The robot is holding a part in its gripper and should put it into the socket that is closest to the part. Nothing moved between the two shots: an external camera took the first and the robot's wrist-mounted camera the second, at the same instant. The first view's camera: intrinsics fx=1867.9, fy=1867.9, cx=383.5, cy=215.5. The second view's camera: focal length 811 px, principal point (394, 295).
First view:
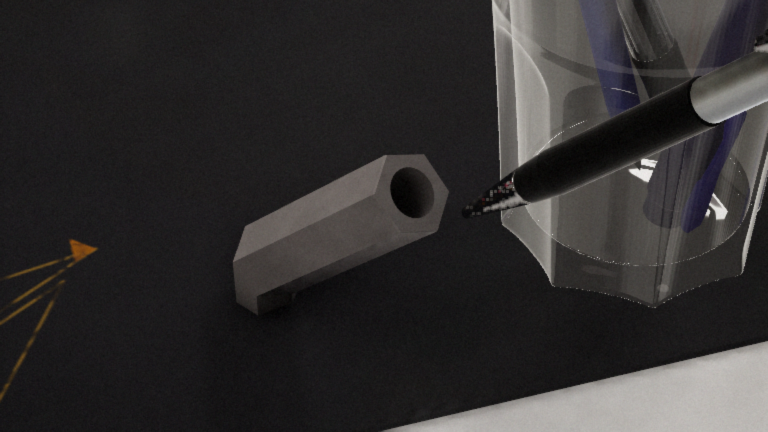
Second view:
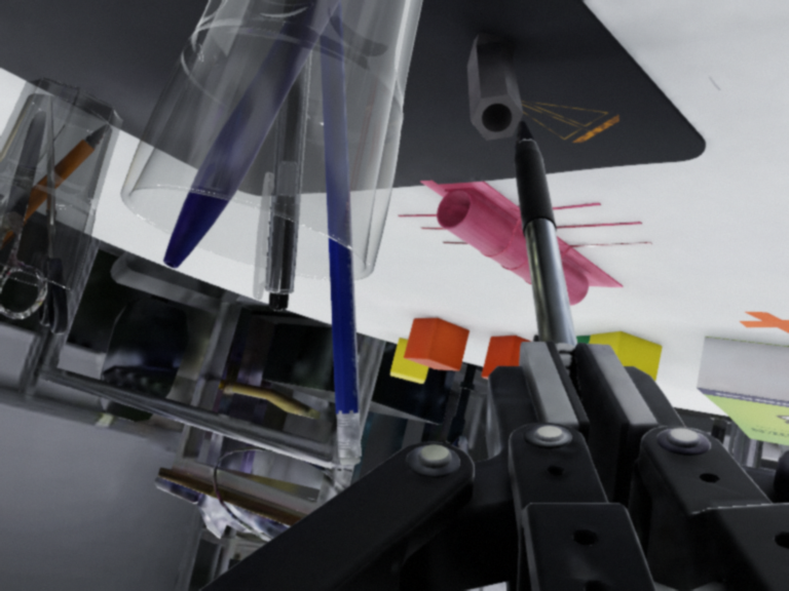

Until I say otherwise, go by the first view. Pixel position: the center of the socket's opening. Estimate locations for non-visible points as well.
(412, 192)
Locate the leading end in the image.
(465, 213)
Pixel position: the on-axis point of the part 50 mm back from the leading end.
(635, 134)
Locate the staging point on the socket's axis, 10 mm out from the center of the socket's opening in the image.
(441, 179)
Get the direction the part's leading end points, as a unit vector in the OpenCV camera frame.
[-0.54, 0.26, 0.80]
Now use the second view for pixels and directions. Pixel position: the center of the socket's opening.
(496, 117)
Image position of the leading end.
(522, 123)
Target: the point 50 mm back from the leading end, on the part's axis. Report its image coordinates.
(534, 197)
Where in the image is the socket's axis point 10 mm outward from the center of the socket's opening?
(498, 129)
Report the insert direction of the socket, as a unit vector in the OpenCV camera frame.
[0.05, -0.57, 0.82]
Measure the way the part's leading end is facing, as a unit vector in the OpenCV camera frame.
[0.06, -0.58, 0.81]
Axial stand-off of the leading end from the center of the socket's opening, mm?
16.6 mm
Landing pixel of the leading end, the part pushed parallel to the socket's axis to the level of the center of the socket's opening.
(518, 104)
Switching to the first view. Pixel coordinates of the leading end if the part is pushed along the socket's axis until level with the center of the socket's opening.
(416, 234)
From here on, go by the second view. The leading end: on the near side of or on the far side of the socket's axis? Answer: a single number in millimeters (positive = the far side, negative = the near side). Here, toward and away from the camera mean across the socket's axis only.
-3.2
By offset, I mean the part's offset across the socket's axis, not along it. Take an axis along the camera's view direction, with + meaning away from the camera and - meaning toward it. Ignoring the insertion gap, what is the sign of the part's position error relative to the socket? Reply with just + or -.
-
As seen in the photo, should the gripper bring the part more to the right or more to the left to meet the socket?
It should bring it more to the left.
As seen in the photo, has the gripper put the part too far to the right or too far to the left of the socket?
It has put it too far to the right.
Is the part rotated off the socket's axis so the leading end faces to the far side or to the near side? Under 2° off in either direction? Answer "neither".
neither
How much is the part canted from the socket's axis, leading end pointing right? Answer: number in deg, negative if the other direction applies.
0.6
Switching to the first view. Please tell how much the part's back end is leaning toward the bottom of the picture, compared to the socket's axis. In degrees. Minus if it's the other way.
-0.9
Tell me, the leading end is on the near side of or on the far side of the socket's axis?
Near side
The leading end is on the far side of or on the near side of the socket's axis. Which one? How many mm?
Near side, 3.3 mm
